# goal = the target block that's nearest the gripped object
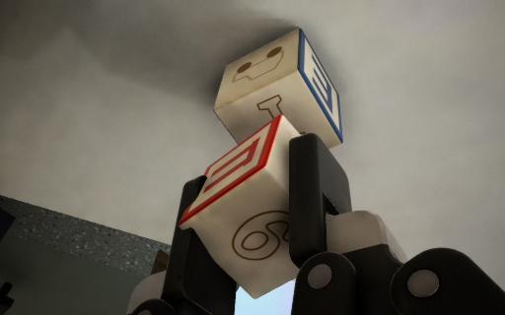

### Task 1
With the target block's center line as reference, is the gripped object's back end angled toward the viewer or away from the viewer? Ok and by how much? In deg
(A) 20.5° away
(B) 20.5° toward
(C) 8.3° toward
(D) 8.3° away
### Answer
C
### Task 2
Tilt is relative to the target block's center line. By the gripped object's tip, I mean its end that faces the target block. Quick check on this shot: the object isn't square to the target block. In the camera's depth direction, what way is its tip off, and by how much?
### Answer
Away from the camera, 8.3°
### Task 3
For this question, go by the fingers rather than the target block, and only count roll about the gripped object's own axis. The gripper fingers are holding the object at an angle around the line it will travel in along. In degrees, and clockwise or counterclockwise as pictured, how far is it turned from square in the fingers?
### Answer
13.1 degrees, counterclockwise
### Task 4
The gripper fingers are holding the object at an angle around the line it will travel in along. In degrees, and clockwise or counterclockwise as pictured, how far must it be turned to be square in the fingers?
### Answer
13.1 degrees, clockwise
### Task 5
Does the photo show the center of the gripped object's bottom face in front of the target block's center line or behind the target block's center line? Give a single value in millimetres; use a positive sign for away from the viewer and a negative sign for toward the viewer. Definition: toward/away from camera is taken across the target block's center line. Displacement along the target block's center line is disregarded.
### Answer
8.8
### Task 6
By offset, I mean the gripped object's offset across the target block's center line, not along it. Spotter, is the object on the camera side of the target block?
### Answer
No
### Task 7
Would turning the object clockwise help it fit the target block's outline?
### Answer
Yes.
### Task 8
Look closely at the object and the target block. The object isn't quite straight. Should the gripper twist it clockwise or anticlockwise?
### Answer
clockwise
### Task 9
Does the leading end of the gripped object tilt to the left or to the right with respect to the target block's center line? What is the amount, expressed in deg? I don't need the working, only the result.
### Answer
5.1° right
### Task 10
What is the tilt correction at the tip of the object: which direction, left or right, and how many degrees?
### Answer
Left, 5.1°
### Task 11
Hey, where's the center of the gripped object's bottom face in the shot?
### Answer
(275, 176)
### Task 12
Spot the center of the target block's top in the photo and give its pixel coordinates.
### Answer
(278, 127)
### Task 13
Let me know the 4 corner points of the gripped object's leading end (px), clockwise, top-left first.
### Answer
(206, 167), (281, 111), (347, 186), (270, 233)
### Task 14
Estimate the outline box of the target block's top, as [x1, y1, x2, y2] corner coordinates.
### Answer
[210, 67, 345, 178]
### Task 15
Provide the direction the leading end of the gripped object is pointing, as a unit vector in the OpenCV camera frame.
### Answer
[0.18, -0.47, 0.86]
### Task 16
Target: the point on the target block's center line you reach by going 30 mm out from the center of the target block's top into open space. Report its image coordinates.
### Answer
(272, 192)
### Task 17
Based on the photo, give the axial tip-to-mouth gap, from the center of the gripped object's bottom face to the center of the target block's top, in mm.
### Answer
13.1
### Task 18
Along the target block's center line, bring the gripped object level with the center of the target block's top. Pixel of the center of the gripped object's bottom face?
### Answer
(277, 150)
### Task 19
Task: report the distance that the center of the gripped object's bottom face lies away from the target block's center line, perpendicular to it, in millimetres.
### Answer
8.8
